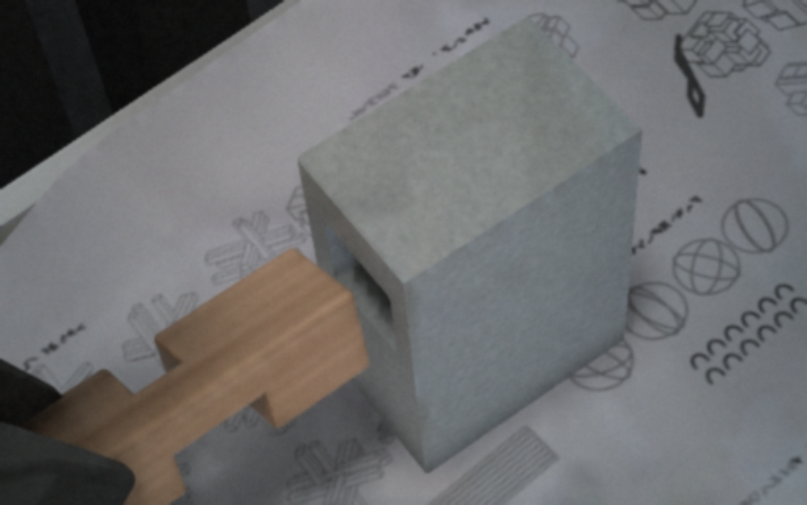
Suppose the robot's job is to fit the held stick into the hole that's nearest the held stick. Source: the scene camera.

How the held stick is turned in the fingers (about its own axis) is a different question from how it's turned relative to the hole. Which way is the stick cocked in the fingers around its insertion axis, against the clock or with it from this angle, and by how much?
Against the clock, 15°
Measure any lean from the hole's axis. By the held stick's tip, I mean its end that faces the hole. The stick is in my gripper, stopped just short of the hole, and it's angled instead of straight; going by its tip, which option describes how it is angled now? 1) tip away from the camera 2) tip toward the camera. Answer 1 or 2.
1
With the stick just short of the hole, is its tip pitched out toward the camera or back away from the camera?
Back away from the camera
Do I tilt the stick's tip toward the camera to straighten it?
Yes.
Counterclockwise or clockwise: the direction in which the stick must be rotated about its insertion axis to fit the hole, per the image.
clockwise
